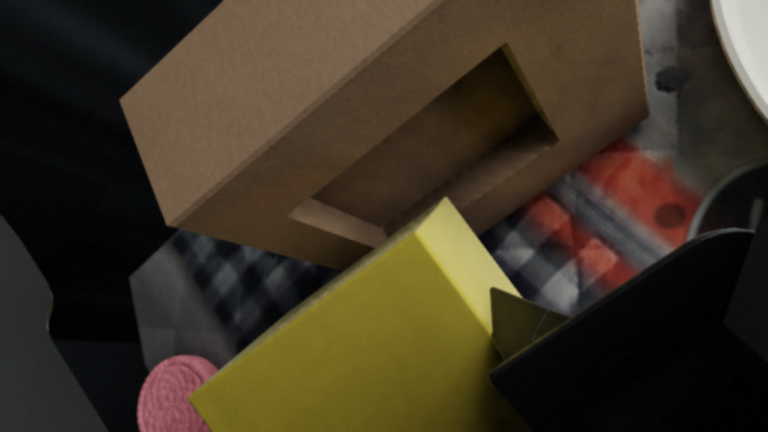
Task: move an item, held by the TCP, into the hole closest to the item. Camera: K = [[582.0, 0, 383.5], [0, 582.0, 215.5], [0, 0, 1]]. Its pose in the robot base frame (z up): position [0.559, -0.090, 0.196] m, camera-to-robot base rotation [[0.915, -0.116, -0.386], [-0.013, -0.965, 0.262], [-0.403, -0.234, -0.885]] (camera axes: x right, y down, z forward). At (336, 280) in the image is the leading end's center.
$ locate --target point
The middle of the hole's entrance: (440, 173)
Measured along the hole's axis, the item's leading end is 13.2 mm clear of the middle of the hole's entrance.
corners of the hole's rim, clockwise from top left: (285, 216), (506, 41), (559, 140), (398, 256)
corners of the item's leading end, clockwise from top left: (185, 398), (289, 310), (446, 195), (416, 230)
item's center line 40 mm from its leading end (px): (437, 415)
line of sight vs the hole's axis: 65°
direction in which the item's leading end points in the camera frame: [-0.60, -0.80, 0.00]
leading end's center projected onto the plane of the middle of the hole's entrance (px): (313, 236)

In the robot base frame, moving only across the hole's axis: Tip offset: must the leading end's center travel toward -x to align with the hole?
no

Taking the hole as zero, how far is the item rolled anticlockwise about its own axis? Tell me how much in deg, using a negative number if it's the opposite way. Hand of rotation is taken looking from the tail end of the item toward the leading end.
-1

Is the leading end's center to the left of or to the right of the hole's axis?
left

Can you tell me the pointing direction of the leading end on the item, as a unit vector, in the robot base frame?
[-0.46, 0.78, 0.43]

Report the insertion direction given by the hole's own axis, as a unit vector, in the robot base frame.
[-0.49, 0.87, 0.00]

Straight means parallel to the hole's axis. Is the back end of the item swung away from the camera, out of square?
Yes

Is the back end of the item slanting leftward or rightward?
It slants rightward.
